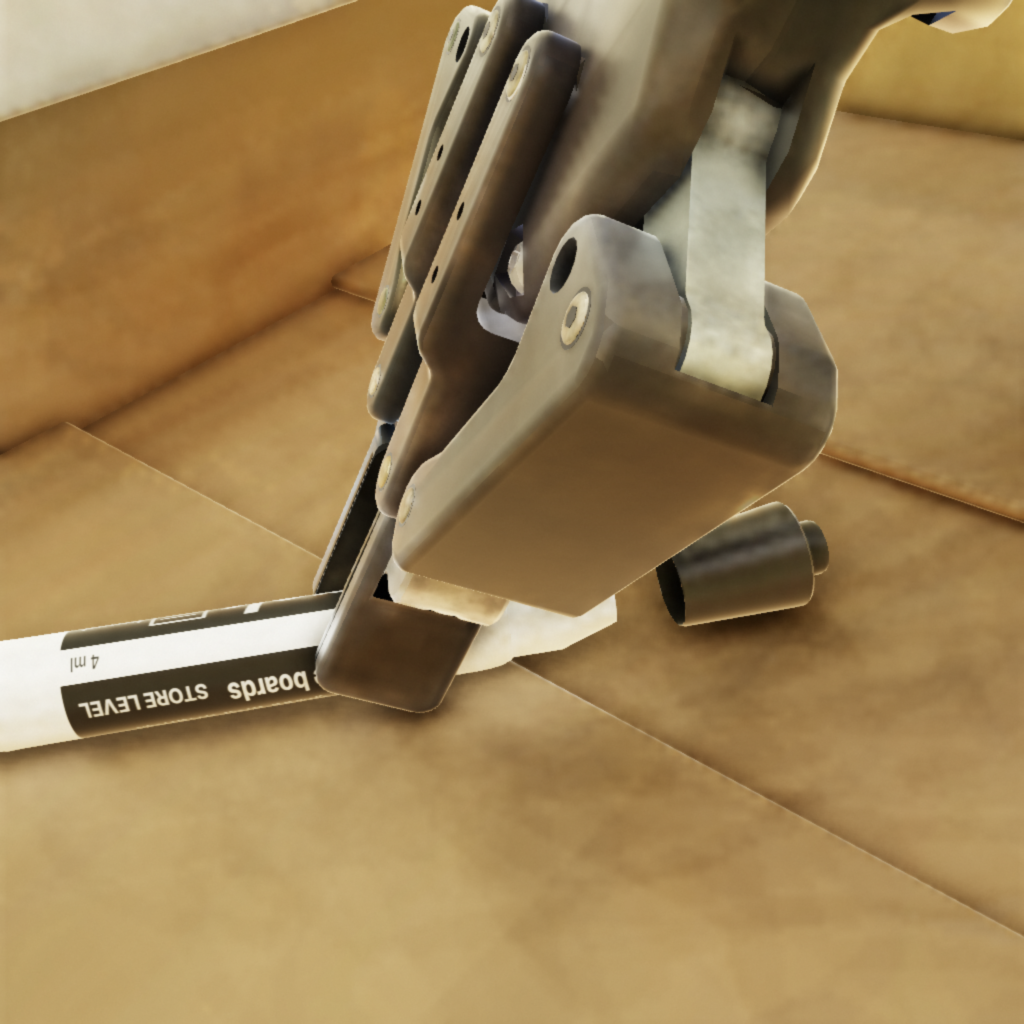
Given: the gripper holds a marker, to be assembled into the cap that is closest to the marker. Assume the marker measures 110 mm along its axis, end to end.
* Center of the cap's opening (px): [671, 584]
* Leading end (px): [612, 598]
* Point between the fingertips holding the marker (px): [371, 648]
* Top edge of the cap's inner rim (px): [660, 543]
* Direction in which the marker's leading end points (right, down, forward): [0.99, -0.15, 0.05]
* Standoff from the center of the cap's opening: 10.9 mm
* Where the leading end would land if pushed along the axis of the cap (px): [671, 583]
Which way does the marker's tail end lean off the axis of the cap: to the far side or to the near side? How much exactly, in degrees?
5 deg to the far side
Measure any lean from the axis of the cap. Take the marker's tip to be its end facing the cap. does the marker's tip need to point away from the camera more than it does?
yes
